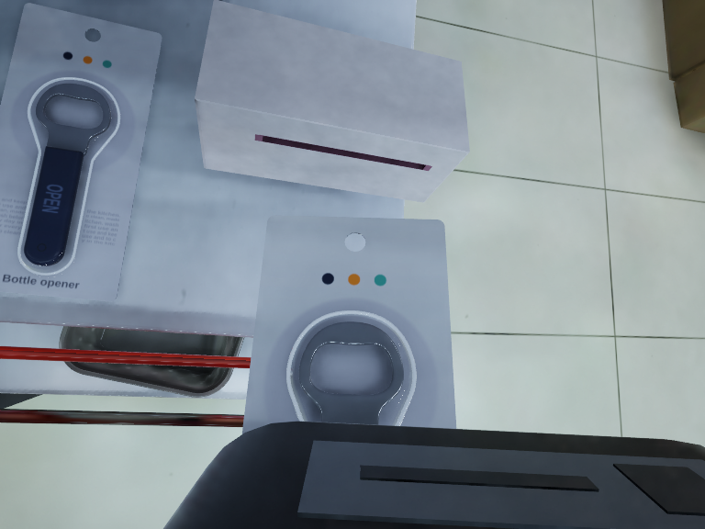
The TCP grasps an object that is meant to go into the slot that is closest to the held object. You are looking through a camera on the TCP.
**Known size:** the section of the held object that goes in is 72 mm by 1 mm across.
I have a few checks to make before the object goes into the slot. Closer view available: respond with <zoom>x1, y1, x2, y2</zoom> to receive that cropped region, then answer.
<zoom>160, 70, 600, 510</zoom>
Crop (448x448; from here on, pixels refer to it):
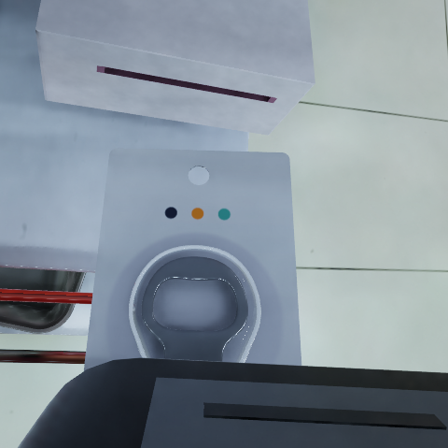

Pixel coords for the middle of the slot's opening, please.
(190, 85)

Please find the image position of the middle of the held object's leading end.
(199, 150)

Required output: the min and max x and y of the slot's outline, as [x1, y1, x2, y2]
[104, 66, 271, 101]

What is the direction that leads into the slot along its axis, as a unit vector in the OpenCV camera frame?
[0.02, -0.94, 0.34]

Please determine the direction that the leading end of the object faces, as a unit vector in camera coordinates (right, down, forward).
[0.03, -0.93, 0.37]

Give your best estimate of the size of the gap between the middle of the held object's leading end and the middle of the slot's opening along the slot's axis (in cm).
3.5

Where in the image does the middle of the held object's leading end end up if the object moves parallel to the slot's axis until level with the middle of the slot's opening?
(201, 78)

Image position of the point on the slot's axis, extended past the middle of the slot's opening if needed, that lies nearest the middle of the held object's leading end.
(188, 156)

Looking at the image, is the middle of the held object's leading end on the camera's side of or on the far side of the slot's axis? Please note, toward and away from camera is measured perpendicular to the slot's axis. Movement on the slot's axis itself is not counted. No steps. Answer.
camera's side

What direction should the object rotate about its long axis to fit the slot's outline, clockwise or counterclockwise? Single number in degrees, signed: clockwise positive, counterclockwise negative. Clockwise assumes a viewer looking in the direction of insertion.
15

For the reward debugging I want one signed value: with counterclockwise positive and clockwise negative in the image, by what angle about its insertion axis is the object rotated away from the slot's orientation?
15°

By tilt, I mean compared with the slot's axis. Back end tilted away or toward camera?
toward

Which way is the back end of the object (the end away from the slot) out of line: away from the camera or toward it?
Toward it
